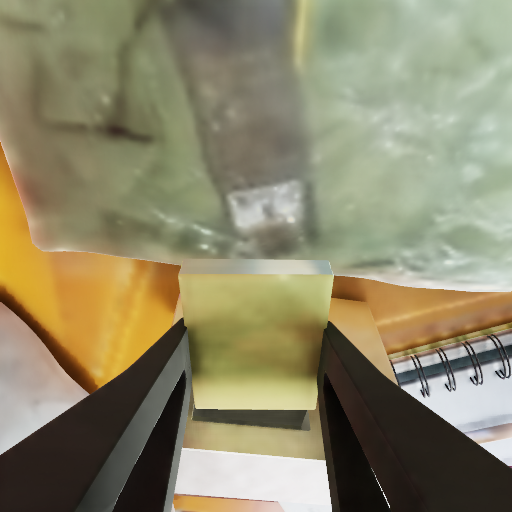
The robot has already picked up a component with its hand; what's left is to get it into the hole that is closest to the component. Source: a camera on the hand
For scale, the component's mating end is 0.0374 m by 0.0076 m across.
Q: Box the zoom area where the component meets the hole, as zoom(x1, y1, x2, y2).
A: zoom(140, 220, 410, 490)
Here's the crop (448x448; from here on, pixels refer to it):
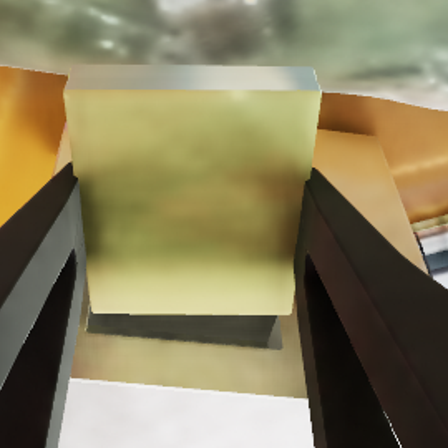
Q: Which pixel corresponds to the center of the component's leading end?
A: (191, 300)
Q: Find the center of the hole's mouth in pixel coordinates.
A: (185, 322)
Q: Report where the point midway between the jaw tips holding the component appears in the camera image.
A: (191, 190)
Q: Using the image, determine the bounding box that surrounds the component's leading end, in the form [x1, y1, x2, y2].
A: [91, 283, 291, 317]
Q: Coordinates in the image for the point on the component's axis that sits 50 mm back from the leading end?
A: (193, 82)
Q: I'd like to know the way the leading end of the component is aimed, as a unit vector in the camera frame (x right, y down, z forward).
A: [-0.01, 0.85, 0.53]
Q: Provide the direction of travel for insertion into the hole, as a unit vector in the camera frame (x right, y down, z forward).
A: [-0.16, 0.83, 0.54]
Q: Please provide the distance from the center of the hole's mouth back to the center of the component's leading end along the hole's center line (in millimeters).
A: 7.2 mm
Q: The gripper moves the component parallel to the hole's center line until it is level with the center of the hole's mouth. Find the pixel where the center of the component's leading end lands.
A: (185, 323)
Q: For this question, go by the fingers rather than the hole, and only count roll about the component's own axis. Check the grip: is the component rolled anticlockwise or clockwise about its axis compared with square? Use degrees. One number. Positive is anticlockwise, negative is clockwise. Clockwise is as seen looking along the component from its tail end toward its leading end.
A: +0.4
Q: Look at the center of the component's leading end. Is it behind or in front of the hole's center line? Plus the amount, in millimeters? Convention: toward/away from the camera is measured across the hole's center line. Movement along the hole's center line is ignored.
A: In front, 0.1 mm
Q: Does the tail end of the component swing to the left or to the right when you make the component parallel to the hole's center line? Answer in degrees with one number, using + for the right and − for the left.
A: +8.7
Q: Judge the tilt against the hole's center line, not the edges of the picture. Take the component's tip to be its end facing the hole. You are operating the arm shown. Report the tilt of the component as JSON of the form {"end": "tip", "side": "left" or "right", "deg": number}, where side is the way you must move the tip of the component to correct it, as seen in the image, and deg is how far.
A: {"end": "tip", "side": "left", "deg": 8.7}
